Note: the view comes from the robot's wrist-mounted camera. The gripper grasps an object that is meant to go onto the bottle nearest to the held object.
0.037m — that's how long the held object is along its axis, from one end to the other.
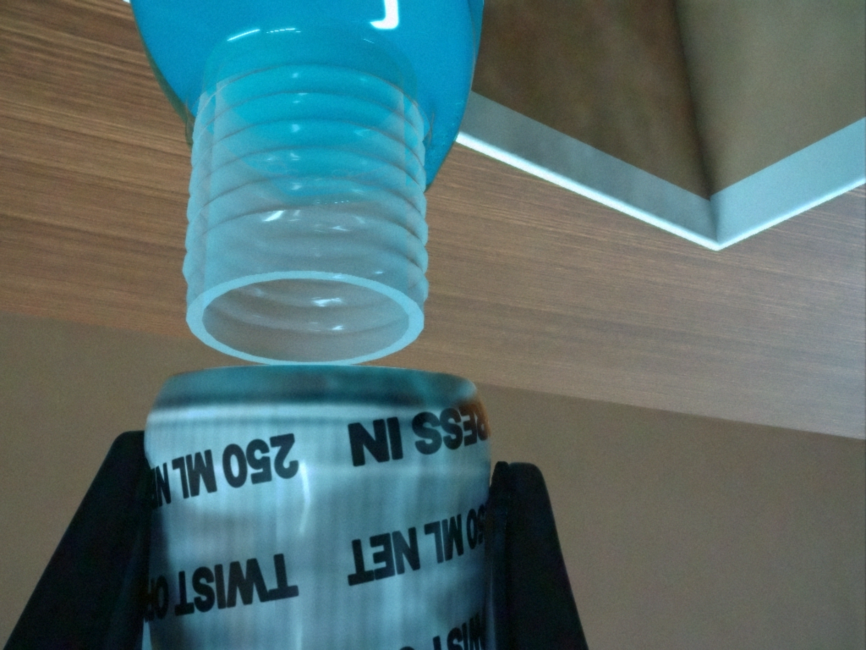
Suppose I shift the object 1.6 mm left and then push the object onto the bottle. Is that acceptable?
No. Swing the object's rear end 15° toward the camera, pivoting on its leading end. Then make that move, and guide it straight on.
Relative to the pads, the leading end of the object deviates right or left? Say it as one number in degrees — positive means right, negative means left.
1
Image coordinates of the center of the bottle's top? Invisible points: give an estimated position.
(306, 324)
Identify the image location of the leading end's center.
(322, 381)
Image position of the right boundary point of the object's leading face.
(480, 383)
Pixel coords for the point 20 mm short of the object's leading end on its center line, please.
(318, 591)
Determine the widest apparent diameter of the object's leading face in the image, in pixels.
322 px
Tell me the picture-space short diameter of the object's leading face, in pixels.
32 px
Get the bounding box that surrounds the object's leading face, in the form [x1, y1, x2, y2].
[158, 362, 480, 395]
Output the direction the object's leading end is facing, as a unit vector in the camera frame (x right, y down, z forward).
[0.00, -0.99, 0.16]
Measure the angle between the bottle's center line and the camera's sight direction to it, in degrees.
66°
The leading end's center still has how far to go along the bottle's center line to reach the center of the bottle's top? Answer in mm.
6.0 mm
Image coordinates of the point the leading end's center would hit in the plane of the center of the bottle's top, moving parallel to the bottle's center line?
(322, 325)
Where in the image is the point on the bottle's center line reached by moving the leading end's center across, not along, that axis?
(305, 380)
